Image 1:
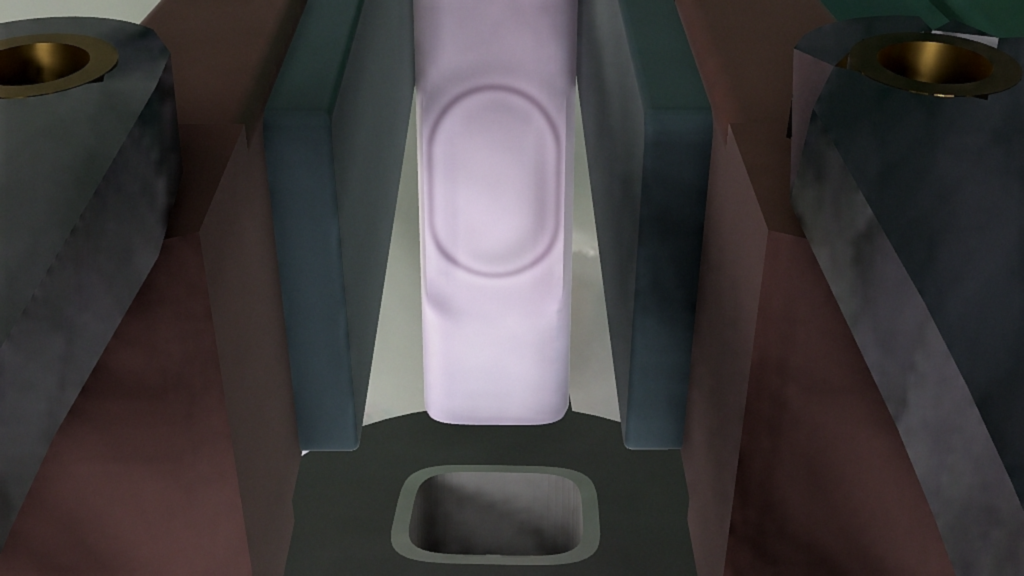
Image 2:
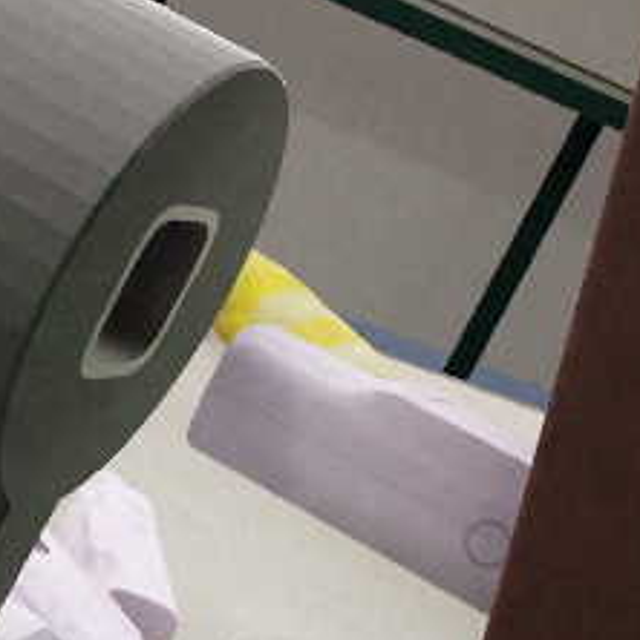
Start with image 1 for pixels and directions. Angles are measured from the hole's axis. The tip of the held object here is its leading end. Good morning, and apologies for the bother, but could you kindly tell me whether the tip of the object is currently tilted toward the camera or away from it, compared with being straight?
Away

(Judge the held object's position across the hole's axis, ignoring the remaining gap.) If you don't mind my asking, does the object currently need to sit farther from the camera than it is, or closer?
closer
